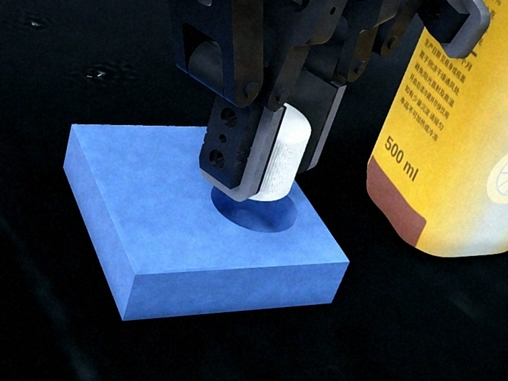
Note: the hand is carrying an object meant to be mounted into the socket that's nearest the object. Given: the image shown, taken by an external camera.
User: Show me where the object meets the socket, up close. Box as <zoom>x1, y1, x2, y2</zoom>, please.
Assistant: <zoom>120, 100, 320, 300</zoom>
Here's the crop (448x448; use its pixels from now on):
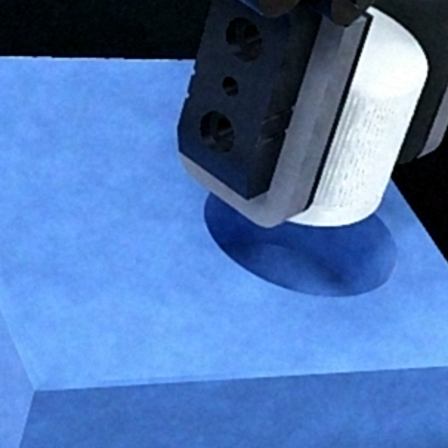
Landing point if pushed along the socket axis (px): [280, 210]
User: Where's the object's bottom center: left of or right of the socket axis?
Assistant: Left
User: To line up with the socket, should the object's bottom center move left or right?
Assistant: Right
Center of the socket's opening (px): [301, 232]
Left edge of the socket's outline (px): [206, 199]
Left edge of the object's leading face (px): [208, 140]
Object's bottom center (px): [294, 170]
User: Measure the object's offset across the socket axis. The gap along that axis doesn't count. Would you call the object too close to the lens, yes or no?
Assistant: No
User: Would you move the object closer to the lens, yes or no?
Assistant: Yes
